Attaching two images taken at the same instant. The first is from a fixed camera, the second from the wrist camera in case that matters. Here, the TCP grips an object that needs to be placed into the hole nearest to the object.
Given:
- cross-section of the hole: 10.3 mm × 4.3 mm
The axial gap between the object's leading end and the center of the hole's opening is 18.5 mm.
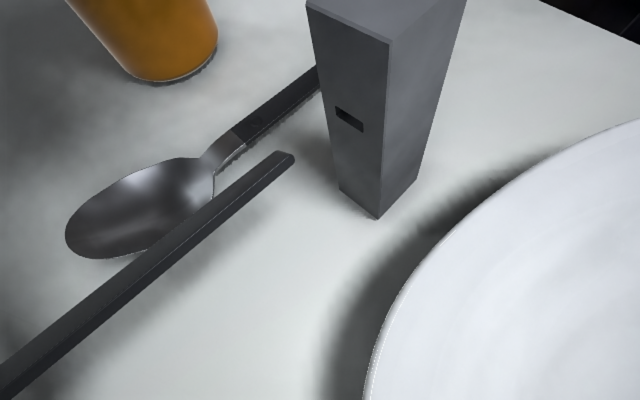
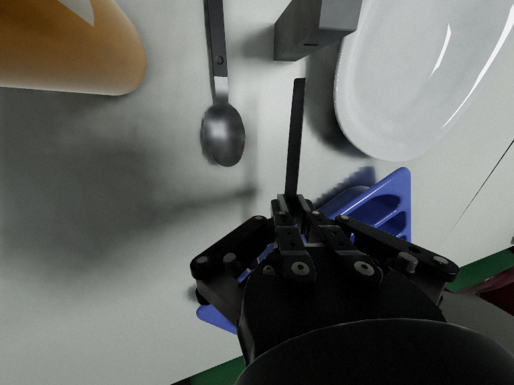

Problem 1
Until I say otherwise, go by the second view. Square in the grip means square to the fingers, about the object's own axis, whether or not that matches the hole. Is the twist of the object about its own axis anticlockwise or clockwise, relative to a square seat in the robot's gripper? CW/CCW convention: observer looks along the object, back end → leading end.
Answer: anticlockwise
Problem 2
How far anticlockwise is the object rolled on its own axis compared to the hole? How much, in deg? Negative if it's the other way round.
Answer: 30
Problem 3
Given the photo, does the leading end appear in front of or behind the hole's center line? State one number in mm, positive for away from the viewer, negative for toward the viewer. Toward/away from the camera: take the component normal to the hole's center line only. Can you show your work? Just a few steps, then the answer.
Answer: The second view: leading end at [300, 78], hole at [310, 44]
The first view: leading end at [288, 154], hole at [349, 119]
Let g be the gap along the axis, d the offset away from the second view's camera, and s the offset to the right in the second view
s ≈ -4.9 mm
In the second view it looks 17.7 mm out along the axis: 0.98 g + 0.21 d = 17.7
In the first view it looks -4.2 mm across the axis (down is positive): 0.84 d + 0.54 s = -4.2
Solving: g = 18.5 mm, d = -1.8 mm
Answer: -1.8
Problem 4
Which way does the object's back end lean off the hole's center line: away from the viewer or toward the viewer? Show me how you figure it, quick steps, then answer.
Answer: If it were straight, the object would be seen about 85° from end-on
It's seen about 81° from end-on
Its back end leans 85 - 81 = 4° toward the viewer, so its leading end points away from the viewer
Answer: toward
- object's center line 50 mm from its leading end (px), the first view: [119, 288]
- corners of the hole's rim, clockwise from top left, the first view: [334, 104], [363, 123], [363, 133], [336, 115]
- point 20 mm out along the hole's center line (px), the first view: [296, 167]
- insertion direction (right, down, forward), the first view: [0.70, -0.68, 0.23]
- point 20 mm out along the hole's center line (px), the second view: [307, 80]
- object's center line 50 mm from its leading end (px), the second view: [294, 148]
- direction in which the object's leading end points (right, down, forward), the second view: [0.00, -0.91, -0.41]
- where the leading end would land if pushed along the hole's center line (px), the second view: [303, 44]
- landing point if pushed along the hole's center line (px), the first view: [335, 111]
